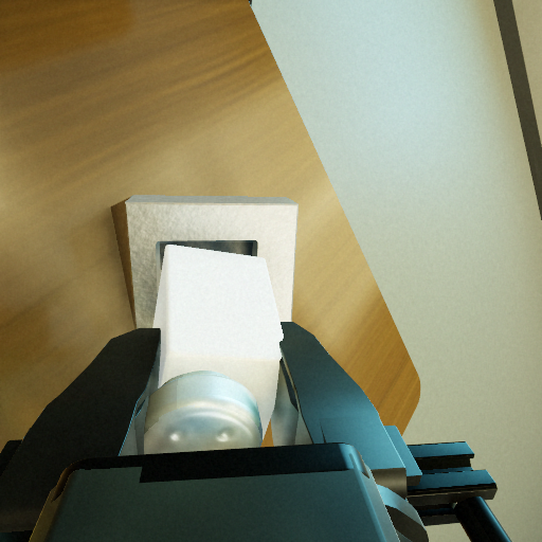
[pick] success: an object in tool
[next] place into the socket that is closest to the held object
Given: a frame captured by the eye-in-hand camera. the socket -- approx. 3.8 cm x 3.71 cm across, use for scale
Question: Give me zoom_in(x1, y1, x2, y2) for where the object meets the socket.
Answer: zoom_in(90, 220, 380, 510)
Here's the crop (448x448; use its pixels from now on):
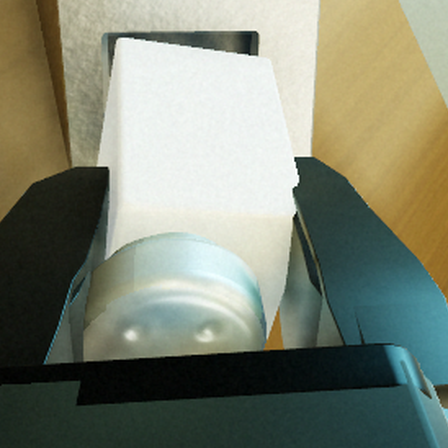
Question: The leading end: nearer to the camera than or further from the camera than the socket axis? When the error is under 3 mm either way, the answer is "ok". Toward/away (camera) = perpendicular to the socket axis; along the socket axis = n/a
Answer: ok
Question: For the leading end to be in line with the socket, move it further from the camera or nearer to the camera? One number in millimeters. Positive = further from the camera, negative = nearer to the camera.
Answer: +0.1
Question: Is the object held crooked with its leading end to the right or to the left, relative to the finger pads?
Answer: Left
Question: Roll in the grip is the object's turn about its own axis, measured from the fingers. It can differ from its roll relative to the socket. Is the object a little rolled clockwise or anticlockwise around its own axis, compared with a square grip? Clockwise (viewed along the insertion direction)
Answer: Clockwise
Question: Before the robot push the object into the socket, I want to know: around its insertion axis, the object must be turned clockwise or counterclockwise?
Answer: Counterclockwise
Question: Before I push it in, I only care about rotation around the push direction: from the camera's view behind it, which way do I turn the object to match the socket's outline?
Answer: Counterclockwise
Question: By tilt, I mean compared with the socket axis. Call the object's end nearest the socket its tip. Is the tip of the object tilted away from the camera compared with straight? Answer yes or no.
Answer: no
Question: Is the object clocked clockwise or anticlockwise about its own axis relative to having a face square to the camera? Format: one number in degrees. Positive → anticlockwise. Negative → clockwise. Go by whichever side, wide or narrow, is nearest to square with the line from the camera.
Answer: -12
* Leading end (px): (182, 112)
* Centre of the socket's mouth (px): (181, 104)
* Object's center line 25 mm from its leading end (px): (186, 174)
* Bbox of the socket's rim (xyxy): [97, 30, 259, 176]
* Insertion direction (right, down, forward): [-0.18, -0.31, 0.93]
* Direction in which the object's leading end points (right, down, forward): [-0.18, -0.44, 0.88]
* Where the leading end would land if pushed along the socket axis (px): (182, 104)
